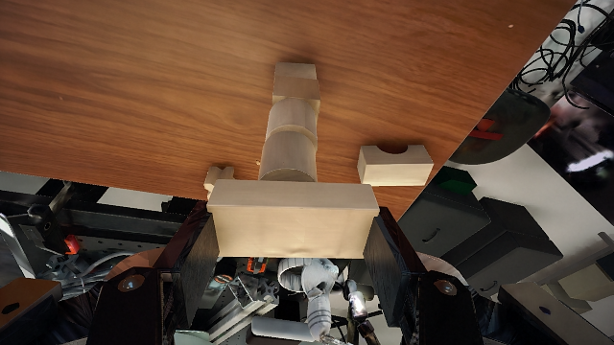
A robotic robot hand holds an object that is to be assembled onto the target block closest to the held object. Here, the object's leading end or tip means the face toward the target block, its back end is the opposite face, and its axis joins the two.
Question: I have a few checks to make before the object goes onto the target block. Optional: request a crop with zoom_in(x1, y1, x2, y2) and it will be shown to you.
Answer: zoom_in(180, 50, 410, 280)
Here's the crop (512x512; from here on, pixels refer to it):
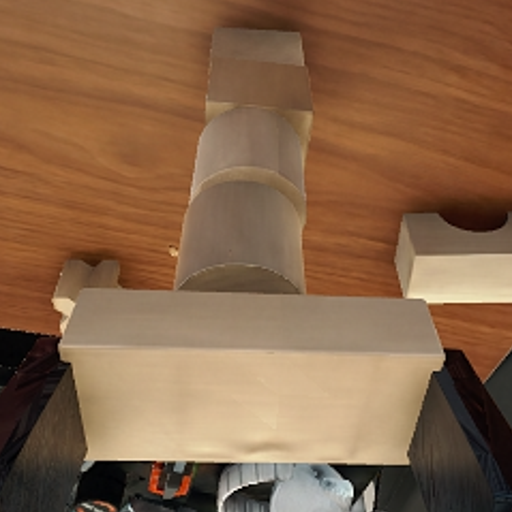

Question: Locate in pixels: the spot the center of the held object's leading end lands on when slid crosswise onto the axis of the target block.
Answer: (238, 364)

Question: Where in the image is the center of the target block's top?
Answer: (240, 314)

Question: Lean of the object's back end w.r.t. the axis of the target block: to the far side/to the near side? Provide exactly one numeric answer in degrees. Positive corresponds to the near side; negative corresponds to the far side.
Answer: 6

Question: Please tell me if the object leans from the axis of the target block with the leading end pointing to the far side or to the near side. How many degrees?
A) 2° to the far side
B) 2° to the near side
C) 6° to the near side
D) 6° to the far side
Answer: D

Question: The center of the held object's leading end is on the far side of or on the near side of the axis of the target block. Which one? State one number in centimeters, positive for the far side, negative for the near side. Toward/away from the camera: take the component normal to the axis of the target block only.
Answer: -0.44

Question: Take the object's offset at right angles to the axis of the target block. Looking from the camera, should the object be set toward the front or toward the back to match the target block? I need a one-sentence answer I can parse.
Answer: It should be set toward the back.

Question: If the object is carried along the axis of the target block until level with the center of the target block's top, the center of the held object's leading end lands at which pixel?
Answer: (254, 300)

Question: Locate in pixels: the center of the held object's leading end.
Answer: (253, 350)

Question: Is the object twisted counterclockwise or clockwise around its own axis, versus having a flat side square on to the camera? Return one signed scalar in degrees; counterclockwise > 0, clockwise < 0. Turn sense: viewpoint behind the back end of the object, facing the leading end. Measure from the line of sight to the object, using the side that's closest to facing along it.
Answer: -2

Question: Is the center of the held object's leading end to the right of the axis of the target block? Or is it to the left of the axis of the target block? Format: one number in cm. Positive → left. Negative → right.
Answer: -0.28

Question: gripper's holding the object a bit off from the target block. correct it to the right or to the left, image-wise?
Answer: to the left

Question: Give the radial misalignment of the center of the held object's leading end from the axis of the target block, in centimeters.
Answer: 0.52 cm
